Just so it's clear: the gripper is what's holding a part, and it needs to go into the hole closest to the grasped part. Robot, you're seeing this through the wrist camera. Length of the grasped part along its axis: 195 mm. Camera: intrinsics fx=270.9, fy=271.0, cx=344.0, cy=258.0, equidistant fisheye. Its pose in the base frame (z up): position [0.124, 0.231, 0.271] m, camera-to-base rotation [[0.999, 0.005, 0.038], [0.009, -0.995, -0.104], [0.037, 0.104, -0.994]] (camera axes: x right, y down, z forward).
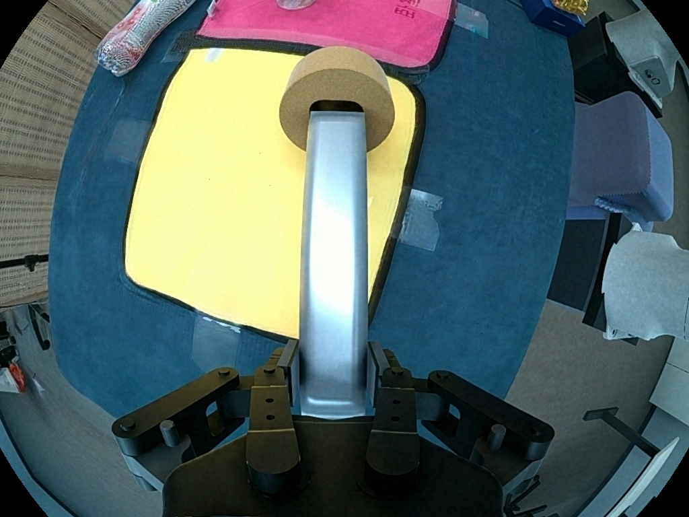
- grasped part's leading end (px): (337, 111)
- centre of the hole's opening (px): (336, 118)
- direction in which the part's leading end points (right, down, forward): [0.01, -0.99, 0.14]
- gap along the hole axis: 1.7 mm
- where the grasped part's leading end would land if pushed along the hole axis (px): (337, 109)
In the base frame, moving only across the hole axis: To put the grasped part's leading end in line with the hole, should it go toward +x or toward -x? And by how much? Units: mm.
0.6 mm -x
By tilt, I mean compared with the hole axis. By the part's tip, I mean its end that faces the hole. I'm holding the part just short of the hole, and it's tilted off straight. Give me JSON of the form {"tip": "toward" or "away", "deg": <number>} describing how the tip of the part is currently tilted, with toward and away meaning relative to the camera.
{"tip": "toward", "deg": 17.6}
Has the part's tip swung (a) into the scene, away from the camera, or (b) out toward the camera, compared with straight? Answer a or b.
b
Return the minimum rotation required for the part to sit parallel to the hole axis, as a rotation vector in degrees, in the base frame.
[-18, 0, 0]
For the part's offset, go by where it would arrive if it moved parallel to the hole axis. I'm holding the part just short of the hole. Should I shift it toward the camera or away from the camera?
I should shift it away from the camera.
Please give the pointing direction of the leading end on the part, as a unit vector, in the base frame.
[0.01, 0.97, -0.24]
